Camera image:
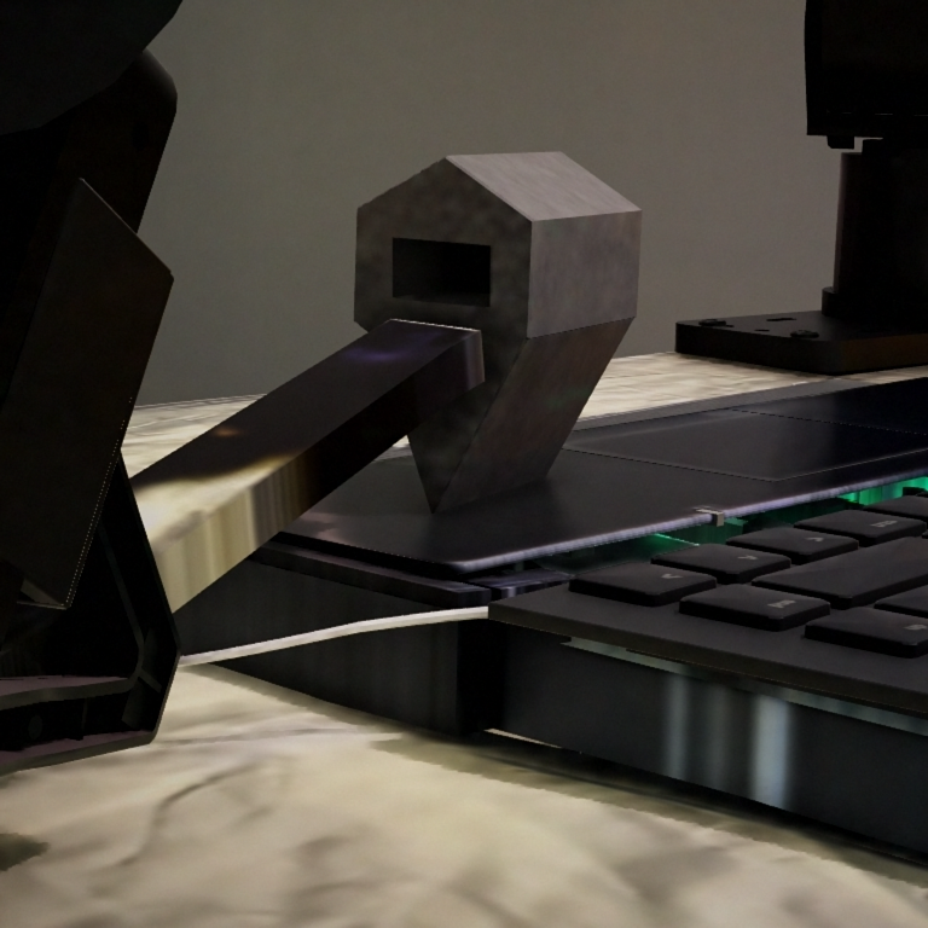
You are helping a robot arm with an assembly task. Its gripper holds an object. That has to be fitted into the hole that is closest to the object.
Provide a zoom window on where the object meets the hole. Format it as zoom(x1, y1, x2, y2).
zoom(190, 160, 580, 550)
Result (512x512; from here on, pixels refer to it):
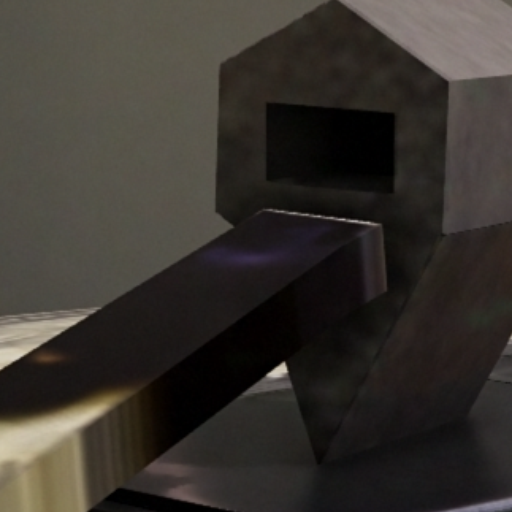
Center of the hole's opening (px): (329, 147)
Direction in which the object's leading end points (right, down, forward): [0.42, -0.33, 0.85]
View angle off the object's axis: 31°
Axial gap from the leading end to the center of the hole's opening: 7 mm
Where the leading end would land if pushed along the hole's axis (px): (354, 242)
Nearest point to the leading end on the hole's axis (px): (301, 151)
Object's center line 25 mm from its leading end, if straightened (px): (226, 268)
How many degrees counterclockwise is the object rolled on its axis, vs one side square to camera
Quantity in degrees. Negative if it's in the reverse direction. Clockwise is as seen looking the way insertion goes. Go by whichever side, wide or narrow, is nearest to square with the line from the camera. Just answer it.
-35
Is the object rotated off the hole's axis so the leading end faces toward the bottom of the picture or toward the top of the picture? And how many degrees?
11° up
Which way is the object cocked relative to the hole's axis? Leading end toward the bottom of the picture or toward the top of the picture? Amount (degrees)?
11° up
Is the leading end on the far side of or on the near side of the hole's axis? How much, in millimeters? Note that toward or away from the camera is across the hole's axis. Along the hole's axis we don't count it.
1 mm to the near side
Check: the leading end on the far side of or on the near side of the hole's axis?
Near side
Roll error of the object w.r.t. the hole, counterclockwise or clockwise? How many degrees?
1° clockwise
